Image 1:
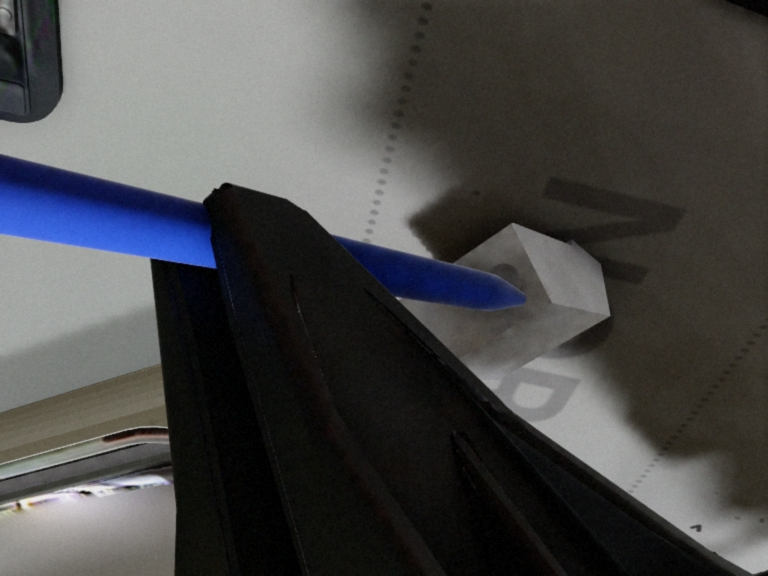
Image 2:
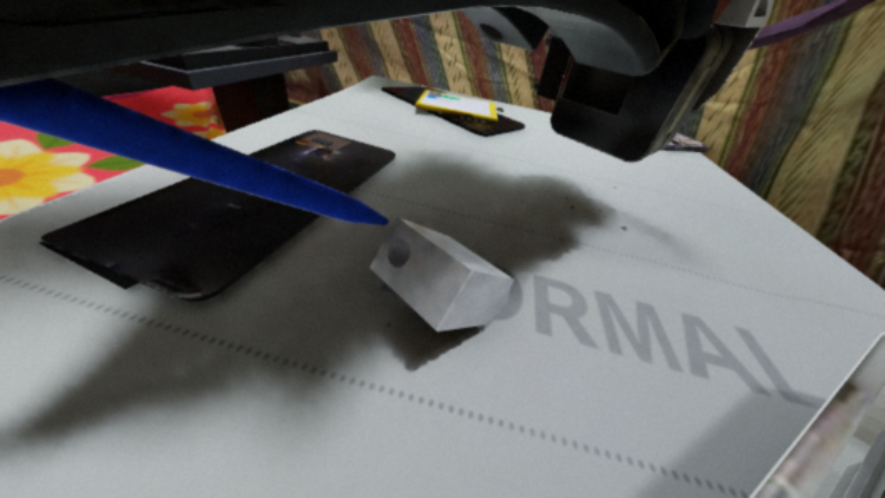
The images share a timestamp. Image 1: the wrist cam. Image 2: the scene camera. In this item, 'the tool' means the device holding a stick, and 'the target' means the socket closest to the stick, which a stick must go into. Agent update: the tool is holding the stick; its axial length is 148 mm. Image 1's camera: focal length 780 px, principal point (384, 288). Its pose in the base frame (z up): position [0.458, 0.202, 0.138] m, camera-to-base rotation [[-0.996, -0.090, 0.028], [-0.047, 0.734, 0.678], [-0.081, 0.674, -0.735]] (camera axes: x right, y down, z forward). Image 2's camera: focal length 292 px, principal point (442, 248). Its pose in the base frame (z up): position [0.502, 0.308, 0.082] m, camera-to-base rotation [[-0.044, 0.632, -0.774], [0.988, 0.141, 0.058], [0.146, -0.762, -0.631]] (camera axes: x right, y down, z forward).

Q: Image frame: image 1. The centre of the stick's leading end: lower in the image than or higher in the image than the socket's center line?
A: lower
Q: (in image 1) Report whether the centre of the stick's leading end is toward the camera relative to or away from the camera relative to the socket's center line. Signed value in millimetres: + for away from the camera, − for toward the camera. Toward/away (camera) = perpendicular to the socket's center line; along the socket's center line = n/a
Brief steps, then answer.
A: Image 1: leading end at (523, 299), socket at (501, 284)
Image 2: leading end at (387, 222), socket at (398, 253)
Let g be the gap along the axis, d the offset away from image 1's camera, and s the offset downward in image 1
s ≈ 1.7 mm
In image 1 it looks -4.3 mm out along the axis: 0.47 g + 0.88 d - 0.01 s = -4.3
In image 2 it looks 4.9 mm out along the axis: 0.67 g - 0.34 d - 0.66 s = 4.9
Solving: g = 5.1 mm, d = -7.6 mm
Answer: -7.6
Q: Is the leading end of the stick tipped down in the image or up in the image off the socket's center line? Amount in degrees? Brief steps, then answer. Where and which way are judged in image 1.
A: Leading end at (523, 299)
50 mm back along its center line: (349, 265)
If it were straight, that would be at (350, 262)
The difference has a component of 3.1 px down in the image
At about 7.87 px/mm, that's 3.1 / 7.87 = 0.4 mm
Its tail end leans asin(0.4 / 50) = 0° that way
Answer: 0°
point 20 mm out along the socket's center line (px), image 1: (447, 272)
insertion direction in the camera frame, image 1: [0.58, 0.11, 0.81]
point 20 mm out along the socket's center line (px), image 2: (340, 240)
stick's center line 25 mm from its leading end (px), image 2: (302, 193)
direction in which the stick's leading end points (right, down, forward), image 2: [0.53, 0.16, 0.84]
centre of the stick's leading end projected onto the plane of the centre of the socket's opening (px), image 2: (399, 226)
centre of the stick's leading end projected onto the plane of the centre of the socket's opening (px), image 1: (535, 302)
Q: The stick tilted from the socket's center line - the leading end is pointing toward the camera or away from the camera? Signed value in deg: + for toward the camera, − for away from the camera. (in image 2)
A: 0
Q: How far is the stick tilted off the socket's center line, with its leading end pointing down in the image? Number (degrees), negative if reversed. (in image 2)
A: 0
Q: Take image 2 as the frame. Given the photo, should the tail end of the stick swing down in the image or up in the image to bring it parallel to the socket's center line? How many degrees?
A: 0°
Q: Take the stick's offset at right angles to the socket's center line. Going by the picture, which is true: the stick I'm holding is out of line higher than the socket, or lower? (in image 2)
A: higher
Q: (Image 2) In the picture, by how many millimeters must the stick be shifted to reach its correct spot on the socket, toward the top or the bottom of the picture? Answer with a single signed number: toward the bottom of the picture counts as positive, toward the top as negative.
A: +7.4 mm
